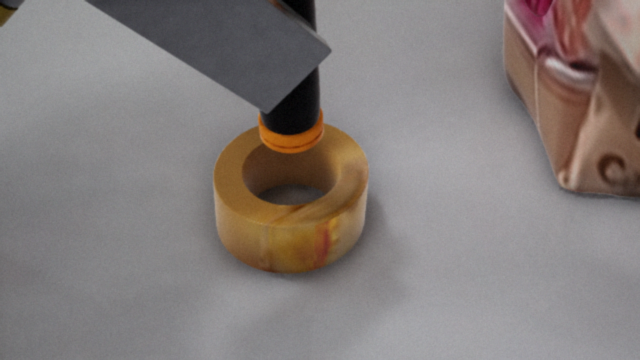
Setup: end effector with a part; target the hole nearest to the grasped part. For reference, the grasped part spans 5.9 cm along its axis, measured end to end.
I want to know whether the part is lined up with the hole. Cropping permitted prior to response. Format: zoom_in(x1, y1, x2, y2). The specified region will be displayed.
zoom_in(230, 80, 390, 240)
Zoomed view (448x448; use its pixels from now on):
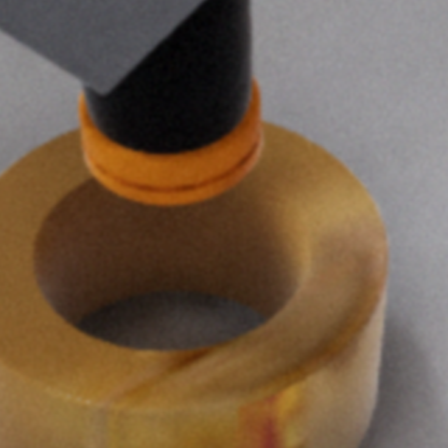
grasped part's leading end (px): (173, 144)
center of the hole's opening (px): (171, 250)
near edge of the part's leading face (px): (173, 208)
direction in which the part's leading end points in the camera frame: [0.04, 0.68, 0.74]
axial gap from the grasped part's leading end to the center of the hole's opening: 14.1 mm
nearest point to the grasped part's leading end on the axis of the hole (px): (170, 149)
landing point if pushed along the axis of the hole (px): (173, 245)
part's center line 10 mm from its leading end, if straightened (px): (172, 67)
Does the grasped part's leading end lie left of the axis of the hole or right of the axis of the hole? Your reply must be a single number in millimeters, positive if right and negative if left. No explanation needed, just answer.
0.3
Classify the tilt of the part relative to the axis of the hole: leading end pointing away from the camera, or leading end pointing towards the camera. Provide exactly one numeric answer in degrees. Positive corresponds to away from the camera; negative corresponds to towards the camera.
2
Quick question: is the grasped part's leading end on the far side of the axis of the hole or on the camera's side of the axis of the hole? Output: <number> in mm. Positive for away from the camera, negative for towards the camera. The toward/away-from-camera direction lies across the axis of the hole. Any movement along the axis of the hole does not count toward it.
0.8
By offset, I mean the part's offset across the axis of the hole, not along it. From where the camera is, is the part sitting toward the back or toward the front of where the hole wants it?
back
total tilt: 4°
